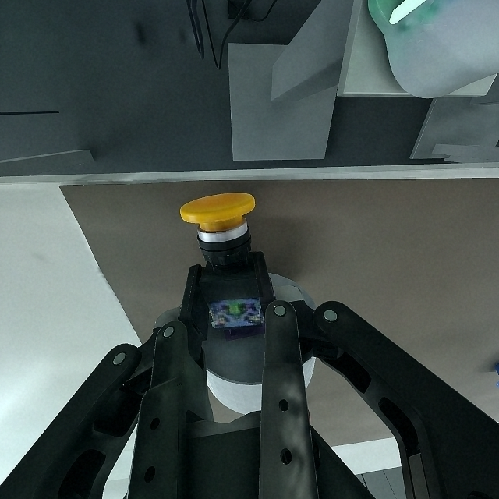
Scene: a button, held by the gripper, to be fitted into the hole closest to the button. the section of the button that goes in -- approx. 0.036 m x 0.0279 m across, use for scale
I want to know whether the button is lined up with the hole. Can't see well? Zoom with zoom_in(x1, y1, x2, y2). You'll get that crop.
zoom_in(110, 150, 340, 380)
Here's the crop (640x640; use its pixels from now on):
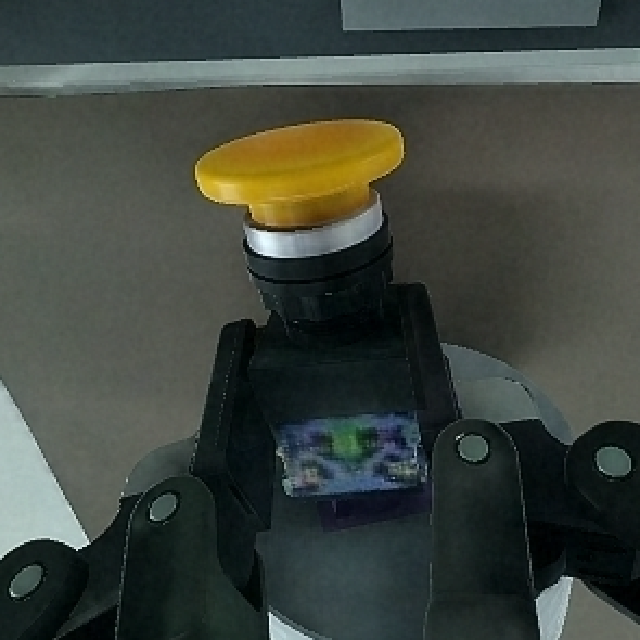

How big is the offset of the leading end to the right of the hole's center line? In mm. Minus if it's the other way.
-8.9

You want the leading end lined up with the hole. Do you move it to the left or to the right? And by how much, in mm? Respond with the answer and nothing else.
8.9 mm right

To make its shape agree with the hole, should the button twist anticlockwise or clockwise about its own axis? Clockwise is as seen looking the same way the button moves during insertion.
Anticlockwise

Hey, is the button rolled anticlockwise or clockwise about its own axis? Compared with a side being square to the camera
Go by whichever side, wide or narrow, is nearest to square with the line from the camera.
Clockwise

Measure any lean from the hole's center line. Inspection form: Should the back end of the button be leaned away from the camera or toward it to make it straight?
The back end should be leaned 5.3° toward the camera.

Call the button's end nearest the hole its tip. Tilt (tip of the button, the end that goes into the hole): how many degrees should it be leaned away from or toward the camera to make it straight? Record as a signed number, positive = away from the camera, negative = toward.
5.3°

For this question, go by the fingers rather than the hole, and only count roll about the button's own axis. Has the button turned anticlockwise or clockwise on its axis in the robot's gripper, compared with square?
Clockwise

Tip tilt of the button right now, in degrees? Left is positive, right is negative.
-1.5°

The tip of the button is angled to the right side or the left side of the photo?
It is angled to the right side.

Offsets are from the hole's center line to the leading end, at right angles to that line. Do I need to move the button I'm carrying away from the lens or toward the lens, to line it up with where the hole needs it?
I need to move it away from the lens.

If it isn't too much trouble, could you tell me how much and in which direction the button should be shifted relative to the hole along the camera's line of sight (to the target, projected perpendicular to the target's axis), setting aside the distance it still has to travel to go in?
3.7 mm away from the camera

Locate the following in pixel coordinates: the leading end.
(362, 452)

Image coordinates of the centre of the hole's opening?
(397, 452)

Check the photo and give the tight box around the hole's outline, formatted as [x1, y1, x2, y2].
[320, 397, 488, 521]

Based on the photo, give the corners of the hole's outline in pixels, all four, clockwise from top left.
(320, 422), (454, 397), (488, 487), (327, 521)

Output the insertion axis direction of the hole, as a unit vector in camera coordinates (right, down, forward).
[0.09, 0.84, 0.54]

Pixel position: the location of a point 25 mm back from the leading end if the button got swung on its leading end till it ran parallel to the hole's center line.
(349, 377)

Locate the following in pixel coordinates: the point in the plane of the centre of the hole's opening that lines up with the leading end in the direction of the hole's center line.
(365, 470)

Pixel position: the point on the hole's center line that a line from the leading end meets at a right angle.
(395, 434)
